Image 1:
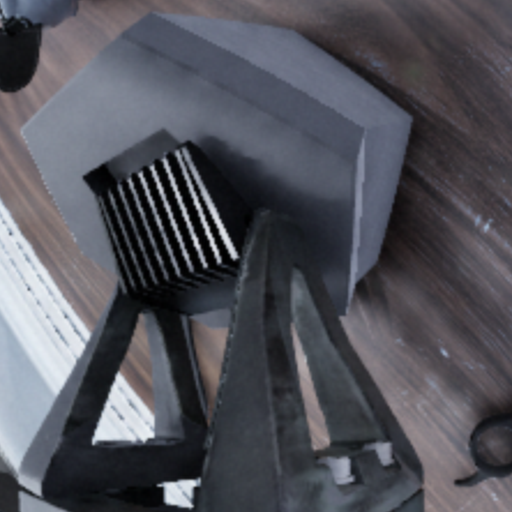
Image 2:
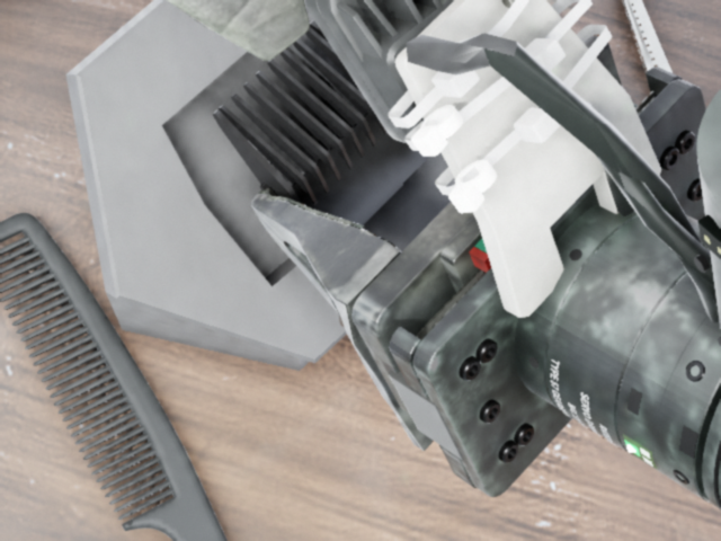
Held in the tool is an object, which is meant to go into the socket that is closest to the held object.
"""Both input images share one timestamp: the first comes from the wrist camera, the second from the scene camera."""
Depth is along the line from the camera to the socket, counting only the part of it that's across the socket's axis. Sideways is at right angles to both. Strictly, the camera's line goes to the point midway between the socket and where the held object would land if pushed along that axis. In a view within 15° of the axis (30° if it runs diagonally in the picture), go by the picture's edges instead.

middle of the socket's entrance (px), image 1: (177, 222)
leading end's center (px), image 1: (198, 233)
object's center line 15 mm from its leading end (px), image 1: (178, 268)
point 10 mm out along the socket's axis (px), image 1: (163, 244)
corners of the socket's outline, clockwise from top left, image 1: (74, 181), (175, 120), (295, 268), (179, 289)
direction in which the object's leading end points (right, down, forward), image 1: [0.36, -0.64, 0.68]
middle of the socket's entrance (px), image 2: (281, 152)
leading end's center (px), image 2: (318, 138)
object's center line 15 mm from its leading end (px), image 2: (339, 135)
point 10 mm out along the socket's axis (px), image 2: (292, 154)
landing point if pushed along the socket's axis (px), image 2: (313, 137)
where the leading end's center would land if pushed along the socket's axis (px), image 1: (205, 221)

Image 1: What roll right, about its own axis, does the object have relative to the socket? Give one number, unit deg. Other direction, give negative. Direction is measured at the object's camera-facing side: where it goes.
-1

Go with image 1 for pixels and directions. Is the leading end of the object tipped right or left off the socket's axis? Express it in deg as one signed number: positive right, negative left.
0

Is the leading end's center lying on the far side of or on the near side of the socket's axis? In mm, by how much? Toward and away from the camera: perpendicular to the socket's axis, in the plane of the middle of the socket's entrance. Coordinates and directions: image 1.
near side, 7.6 mm

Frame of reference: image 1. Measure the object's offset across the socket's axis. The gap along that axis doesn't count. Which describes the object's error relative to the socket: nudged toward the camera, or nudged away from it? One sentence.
It's nudged toward the camera.

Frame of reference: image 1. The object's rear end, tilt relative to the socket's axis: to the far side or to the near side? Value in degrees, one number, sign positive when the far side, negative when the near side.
-6

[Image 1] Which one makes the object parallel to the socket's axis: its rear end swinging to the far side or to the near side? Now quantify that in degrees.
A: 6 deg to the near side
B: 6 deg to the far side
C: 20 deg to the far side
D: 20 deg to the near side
B
